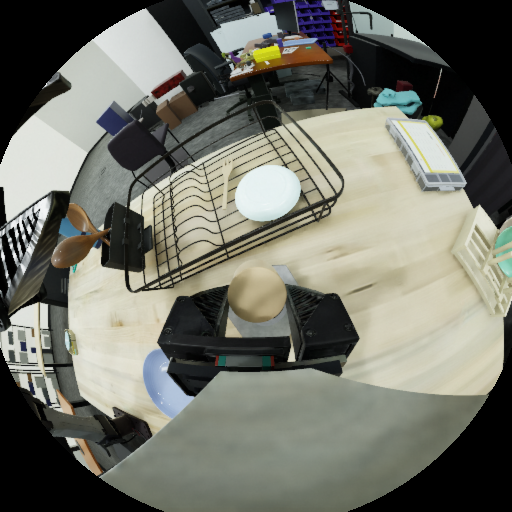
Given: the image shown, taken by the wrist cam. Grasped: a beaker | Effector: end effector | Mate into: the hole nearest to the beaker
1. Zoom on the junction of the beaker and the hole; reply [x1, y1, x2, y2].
[170, 200, 340, 370]
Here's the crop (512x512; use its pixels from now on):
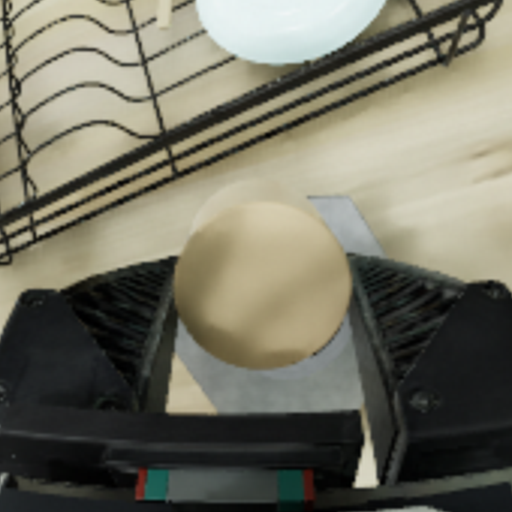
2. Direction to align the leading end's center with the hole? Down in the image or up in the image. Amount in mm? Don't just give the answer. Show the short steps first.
Leading end at (258, 247), hole at (287, 315)
Gap along the axis ≈ 13.8 mm
Pushed straight in, it lands at (257, 243)
Its miss has a component of 71.7 px up in the image
Scale that way ≈ 2.2 px/mm
Offset = 71.7 / 2.2 = 32.6 mm
=> Down, 32.6 mm
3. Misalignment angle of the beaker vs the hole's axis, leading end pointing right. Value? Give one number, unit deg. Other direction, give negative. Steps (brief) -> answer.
Leading end at (258, 247)
50 mm back along its center line: (262, 284)
If it were straight, that would be at (260, 262)
The difference has a component of 1.6 px right
At about 3.02 px/mm, that's 1.6 / 3.02 = 0.5 mm
Its rear end leans asin(0.5 / 50) = 1° that way, so its leading end points left
=> -1
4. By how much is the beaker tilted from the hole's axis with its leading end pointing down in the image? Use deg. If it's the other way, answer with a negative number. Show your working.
Leading end at (258, 247)
50 mm back along its center line: (262, 284)
If it were straight, that would be at (260, 262)
The difference has a component of 21.9 px down in the image
At about 2.97 px/mm, that's 21.9 / 2.97 = 7.4 mm
Its rear end leans asin(7.4 / 50) = 9° that way, so its leading end points up in the image
=> -9
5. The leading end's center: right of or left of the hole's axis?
Left
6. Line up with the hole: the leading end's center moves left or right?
Right
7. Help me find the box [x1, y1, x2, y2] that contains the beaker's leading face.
[189, 178, 326, 311]
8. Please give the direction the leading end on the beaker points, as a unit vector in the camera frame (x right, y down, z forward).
[-0.03, -0.11, 0.99]
